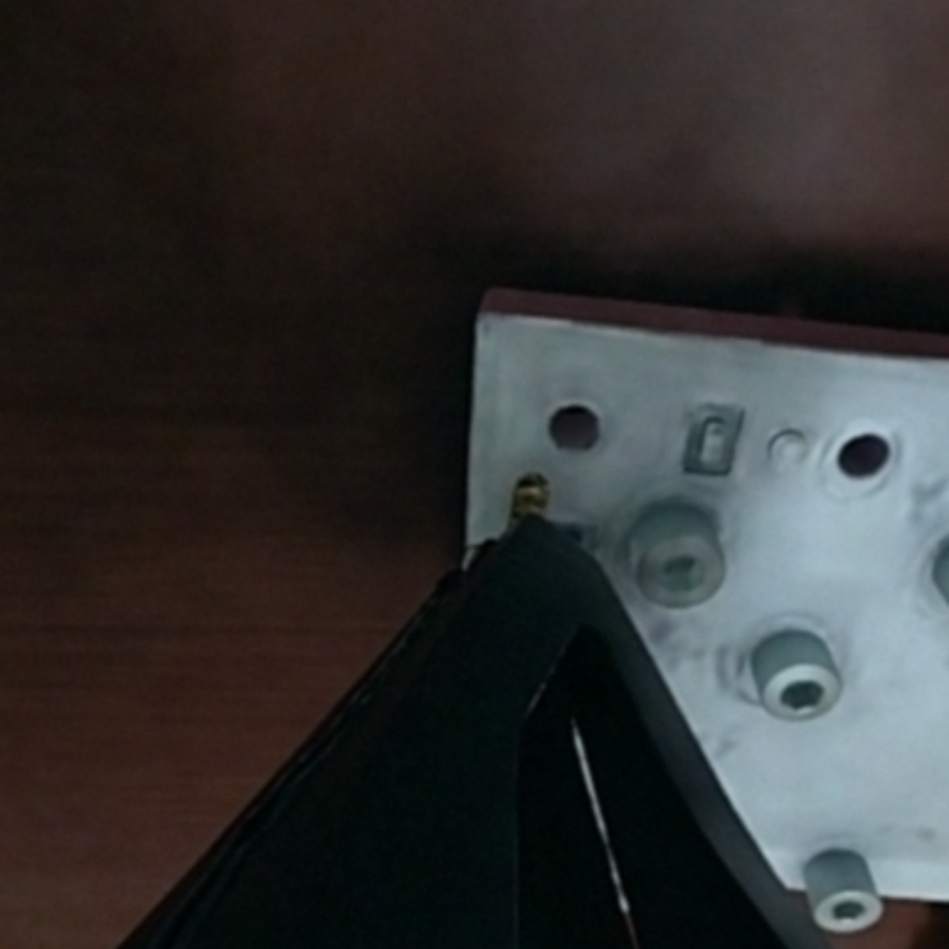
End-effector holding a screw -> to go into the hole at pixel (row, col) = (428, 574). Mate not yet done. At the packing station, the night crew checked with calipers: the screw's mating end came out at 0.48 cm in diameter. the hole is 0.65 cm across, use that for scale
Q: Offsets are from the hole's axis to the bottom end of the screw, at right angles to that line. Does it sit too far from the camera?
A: Yes.
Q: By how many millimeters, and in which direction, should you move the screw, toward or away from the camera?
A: 8.0 mm toward the camera
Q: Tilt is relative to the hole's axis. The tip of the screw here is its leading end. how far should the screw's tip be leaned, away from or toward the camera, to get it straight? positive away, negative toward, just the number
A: +5.3°
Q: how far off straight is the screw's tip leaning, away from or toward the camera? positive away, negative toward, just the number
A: -5.3°
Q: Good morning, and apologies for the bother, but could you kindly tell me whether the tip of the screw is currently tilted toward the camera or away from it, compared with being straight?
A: Toward
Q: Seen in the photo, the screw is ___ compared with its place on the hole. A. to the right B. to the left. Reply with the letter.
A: B
